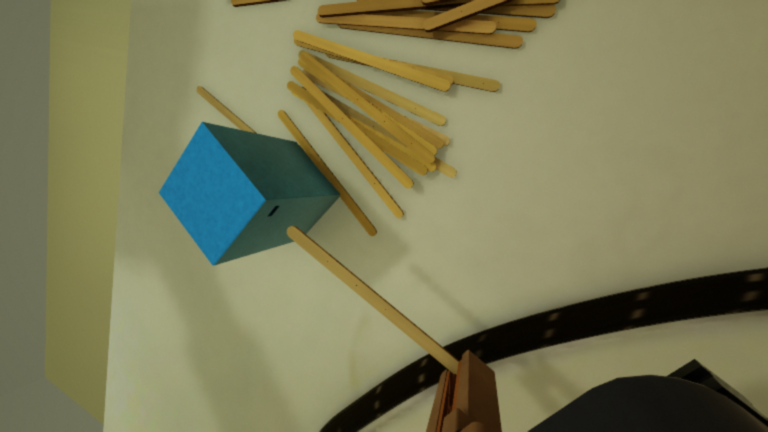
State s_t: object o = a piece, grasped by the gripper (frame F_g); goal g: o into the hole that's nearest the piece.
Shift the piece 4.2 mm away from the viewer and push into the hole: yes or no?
No. Tilt the piece's rear end 10 degrees to the left, pivoting on its leading end. Twist it 4 degrees anticlockwise, as seen from its rear end. Then make that move, and guide it straight in.
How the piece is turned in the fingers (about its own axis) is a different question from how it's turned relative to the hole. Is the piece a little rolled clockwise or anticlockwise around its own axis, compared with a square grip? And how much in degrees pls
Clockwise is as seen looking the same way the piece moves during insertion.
Hard to tell from this view: probably between 29 degrees clockwise and 7 degrees anticlockwise. I'd look again from closer, or from another side.
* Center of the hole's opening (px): (273, 211)
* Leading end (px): (288, 228)
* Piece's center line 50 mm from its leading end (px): (373, 298)
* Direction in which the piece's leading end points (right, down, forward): [-0.78, -0.62, 0.10]
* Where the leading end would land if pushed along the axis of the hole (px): (271, 207)
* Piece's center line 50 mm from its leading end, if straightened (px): (358, 314)
